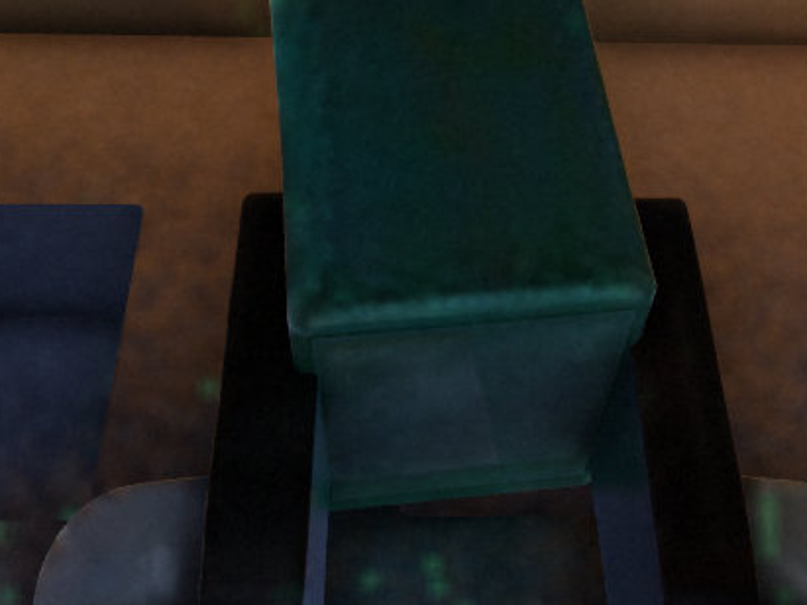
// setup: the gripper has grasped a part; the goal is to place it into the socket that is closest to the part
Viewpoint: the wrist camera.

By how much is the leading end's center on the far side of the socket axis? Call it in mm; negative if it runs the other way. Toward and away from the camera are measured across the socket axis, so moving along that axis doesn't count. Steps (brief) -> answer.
Leading end at x=432, y=325, socket at x=522, y=345
Gap along the axis ≈ 5.5 mm
Pushed straight in, it lands at x=430, y=354
Its miss has a component of 19.6 px towards the camera
Scale that way ≈ 7.29 px/mm
Offset = 19.6 / 7.29 = 2.7 mm
Answer: -2.7
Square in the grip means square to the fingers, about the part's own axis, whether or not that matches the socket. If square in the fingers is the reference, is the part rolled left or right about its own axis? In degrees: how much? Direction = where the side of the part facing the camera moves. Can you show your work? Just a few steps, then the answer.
Across its leading end, its midline runs from x=305, y=337 to x=556, y=314
Square in the fingers, that would run from x=305, y=326 to x=558, y=324
So it's rolled about 5° right
Answer: 5 degrees right
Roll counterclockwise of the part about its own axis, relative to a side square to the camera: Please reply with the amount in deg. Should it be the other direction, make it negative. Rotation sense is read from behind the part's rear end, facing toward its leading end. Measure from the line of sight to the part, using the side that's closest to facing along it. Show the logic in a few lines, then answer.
Across its leading end, its midline runs from x=305, y=337 to x=556, y=314
Square to the camera, that would run from x=305, y=320 to x=558, y=330
So it's rolled about 9° counterclockwise
Answer: 9
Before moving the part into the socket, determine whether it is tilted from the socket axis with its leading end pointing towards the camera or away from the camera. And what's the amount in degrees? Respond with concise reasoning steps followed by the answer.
If it were straight, the part would be seen about 36° from end-on
It's seen about 30° from end-on
Its rear end leans 36 - 30 = 6° towards the camera, so its leading end points away from the camera
Answer: 6 degrees away
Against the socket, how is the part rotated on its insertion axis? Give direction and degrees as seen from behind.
Anticlockwise 5°
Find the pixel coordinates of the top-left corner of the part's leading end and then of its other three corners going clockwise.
x=296, y=186, x=527, y=168, x=593, y=489, x=316, y=519
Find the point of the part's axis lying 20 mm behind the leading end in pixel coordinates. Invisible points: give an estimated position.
x=436, y=218
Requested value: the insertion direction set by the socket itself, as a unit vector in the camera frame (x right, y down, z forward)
[-0.05, 0.65, 0.76]
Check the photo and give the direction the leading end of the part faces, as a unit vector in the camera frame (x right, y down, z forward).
[-0.04, 0.57, 0.82]
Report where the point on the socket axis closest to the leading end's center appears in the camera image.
x=526, y=316
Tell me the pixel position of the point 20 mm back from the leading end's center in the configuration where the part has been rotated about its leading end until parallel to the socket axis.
x=439, y=203
